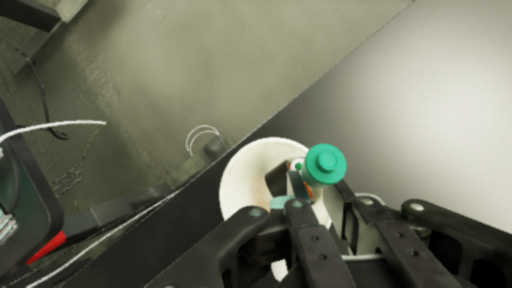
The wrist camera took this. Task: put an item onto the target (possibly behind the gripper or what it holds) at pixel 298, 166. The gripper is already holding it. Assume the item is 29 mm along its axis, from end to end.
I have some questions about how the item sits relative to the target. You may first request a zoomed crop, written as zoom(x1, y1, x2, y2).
zoom(280, 120, 380, 220)
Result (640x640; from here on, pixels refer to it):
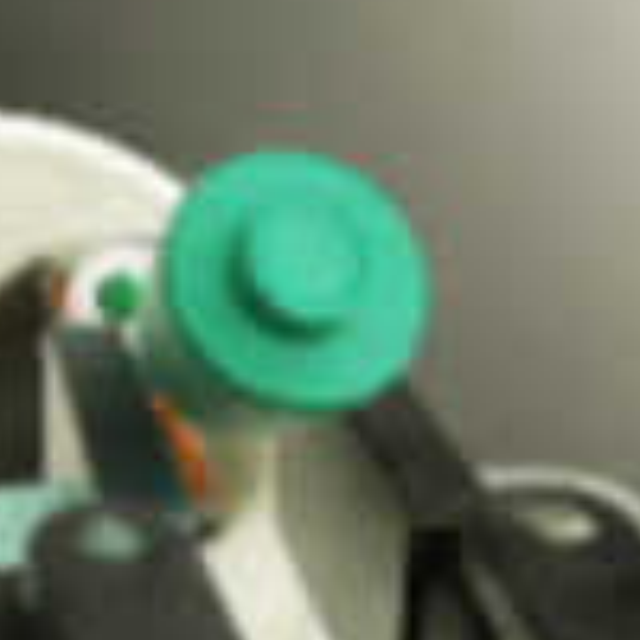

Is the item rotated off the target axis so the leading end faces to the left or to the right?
left

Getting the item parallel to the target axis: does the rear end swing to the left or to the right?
left

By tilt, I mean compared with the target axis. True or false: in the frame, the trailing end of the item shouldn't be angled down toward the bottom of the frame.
False

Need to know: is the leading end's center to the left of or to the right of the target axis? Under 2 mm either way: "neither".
right

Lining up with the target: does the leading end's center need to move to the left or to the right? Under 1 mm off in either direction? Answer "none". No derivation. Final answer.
left

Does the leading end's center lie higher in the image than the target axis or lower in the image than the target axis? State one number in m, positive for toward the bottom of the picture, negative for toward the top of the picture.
0.0020

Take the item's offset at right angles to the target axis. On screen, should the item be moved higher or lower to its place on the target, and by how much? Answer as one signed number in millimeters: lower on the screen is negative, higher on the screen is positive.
+2.0 mm
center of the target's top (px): (117, 295)
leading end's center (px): (231, 342)
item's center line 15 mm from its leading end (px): (269, 296)
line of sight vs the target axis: 9°
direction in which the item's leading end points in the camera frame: [0.00, 0.32, 0.95]
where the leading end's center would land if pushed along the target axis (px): (259, 318)
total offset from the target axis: 0.0139 m
